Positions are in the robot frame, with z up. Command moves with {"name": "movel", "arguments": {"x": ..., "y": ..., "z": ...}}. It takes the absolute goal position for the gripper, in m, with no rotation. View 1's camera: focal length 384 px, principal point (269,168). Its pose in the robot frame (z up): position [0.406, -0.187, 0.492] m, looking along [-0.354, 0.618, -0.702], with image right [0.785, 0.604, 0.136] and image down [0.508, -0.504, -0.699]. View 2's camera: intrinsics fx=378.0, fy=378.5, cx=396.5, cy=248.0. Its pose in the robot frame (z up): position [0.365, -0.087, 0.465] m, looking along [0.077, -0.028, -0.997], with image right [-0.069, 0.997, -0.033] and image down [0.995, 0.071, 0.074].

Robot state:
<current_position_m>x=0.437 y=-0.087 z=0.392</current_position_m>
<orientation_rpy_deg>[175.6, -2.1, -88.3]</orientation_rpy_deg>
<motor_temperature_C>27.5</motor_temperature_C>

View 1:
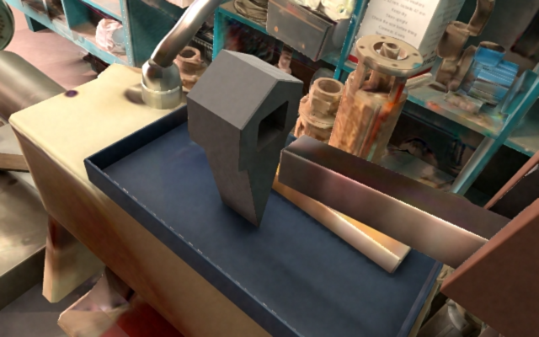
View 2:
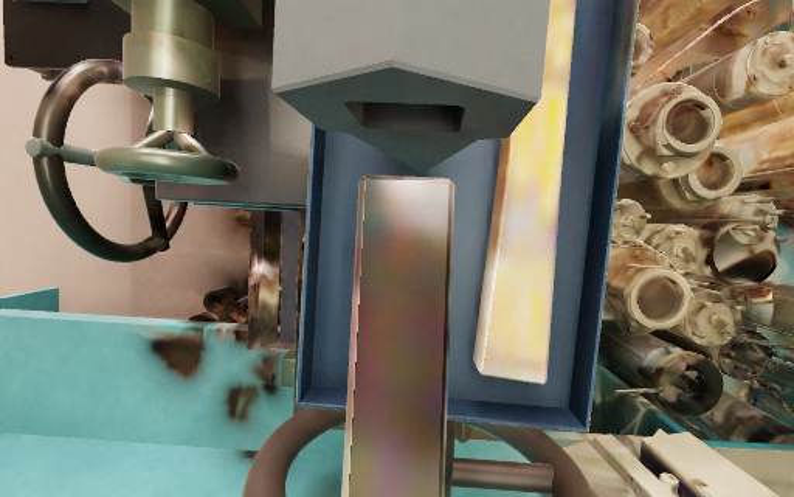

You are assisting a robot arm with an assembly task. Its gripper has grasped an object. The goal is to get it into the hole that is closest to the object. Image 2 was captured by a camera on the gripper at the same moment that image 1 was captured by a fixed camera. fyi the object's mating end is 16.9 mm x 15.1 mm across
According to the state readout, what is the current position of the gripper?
x=0.437 y=-0.087 z=0.392
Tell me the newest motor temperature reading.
27.5 C
